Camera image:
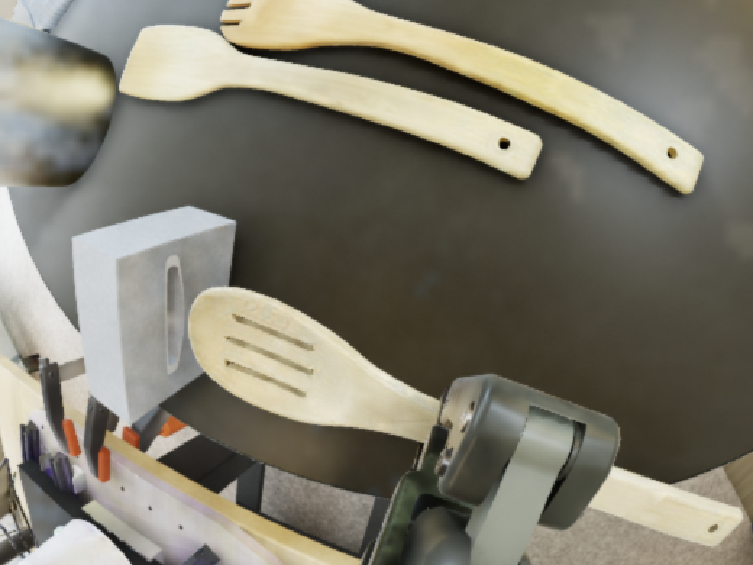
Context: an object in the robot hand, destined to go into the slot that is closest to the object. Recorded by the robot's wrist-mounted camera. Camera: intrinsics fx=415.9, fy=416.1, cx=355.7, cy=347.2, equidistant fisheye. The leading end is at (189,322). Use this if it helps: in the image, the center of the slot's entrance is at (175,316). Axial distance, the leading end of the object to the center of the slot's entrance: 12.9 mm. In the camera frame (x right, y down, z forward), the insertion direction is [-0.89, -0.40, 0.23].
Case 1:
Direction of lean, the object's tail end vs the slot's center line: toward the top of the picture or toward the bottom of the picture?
up
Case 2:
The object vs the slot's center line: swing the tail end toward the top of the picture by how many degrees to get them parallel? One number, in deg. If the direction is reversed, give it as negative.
-3
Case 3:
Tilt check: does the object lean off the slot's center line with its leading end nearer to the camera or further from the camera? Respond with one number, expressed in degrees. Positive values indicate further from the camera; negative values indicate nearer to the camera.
-3
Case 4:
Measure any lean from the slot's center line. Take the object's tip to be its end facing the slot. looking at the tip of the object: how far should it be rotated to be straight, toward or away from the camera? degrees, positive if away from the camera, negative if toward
+3°
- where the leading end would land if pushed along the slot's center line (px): (171,312)
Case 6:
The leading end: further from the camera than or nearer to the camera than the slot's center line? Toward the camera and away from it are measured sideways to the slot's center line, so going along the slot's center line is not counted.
nearer
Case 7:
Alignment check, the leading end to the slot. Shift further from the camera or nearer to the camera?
further
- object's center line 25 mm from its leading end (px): (230,340)
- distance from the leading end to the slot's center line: 4.6 mm
